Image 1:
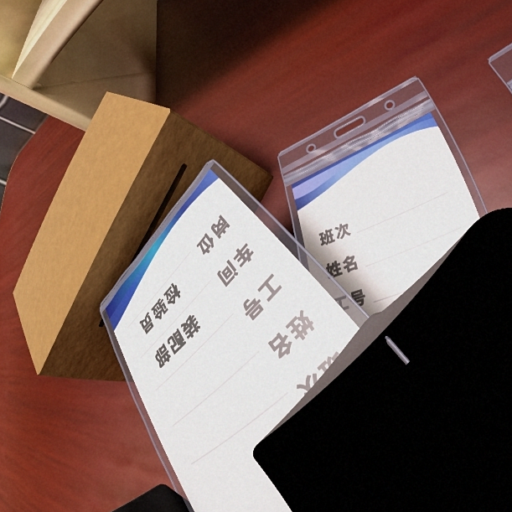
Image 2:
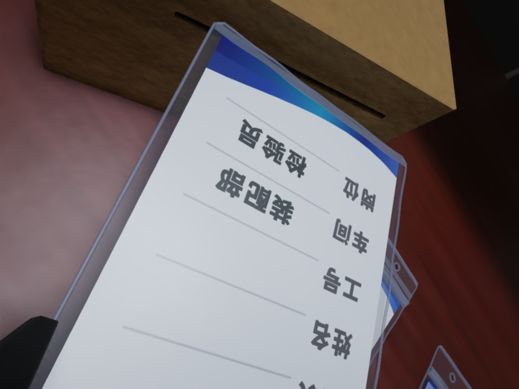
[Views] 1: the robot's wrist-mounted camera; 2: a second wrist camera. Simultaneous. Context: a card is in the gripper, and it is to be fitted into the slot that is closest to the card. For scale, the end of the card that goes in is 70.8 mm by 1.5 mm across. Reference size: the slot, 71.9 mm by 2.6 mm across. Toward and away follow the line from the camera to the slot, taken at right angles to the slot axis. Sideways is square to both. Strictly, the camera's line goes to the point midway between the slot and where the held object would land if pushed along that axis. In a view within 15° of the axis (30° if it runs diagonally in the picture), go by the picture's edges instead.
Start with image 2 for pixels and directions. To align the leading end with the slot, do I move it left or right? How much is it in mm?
left, 8.4 mm

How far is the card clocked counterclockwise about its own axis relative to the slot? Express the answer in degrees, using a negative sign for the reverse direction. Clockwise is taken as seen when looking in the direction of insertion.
-0.9

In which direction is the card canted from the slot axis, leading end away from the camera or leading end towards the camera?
away

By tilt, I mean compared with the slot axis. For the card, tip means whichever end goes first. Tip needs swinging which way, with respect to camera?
Toward the camera.

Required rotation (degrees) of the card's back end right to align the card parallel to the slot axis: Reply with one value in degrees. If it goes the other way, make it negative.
+10.7

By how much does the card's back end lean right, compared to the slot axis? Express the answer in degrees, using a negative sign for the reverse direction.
-10.7

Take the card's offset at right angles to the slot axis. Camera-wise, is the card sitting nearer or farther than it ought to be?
farther

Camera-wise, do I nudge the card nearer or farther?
nearer

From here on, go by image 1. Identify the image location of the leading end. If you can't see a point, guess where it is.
(149, 239)

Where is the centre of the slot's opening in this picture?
(139, 250)

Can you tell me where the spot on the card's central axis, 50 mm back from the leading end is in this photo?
(218, 357)

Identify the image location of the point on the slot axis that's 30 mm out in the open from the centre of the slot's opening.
(181, 294)

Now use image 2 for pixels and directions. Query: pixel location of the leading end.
(325, 98)

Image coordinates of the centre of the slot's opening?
(296, 74)

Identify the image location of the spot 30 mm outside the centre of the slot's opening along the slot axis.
(289, 168)

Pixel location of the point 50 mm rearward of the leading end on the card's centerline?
(276, 269)

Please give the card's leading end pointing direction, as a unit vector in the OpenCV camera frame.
[0.29, -0.87, 0.40]

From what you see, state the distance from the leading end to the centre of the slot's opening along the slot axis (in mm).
7.5 mm

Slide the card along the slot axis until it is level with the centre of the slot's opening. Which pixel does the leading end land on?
(326, 76)

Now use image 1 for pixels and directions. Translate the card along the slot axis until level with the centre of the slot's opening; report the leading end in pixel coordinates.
(140, 230)
